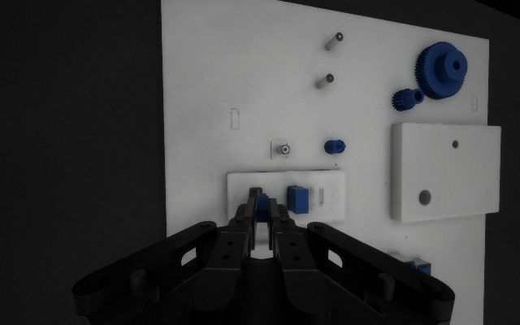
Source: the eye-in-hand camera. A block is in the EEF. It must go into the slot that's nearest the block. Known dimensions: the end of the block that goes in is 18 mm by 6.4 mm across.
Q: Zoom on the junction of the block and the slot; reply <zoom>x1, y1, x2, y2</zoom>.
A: <zoom>210, 150, 310, 250</zoom>
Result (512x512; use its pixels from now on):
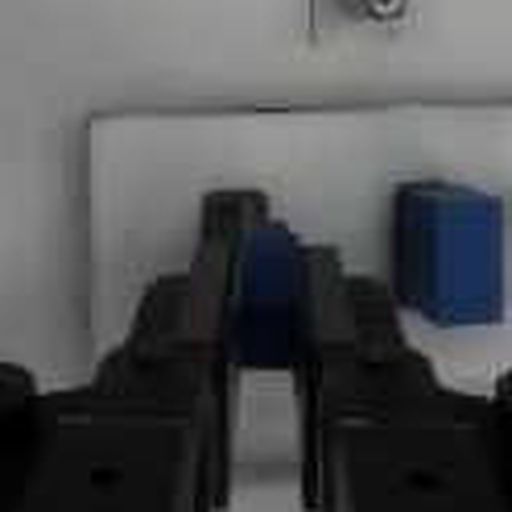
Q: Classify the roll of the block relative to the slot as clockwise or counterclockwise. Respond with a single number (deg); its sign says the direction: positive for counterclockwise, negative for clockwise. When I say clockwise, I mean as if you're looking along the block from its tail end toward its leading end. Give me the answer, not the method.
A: -1.5
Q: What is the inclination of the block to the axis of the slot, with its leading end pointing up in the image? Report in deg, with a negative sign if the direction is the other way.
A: 8.1
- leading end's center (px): (267, 270)
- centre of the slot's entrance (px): (235, 258)
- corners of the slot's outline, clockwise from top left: (214, 203), (256, 201), (257, 311), (215, 315)
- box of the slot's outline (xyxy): [214, 201, 257, 315]
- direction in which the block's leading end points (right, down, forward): [0.01, -0.17, 0.99]
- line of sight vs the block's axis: 21.2°
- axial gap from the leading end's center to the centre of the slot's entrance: 3.3 mm
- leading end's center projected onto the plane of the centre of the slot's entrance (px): (262, 266)
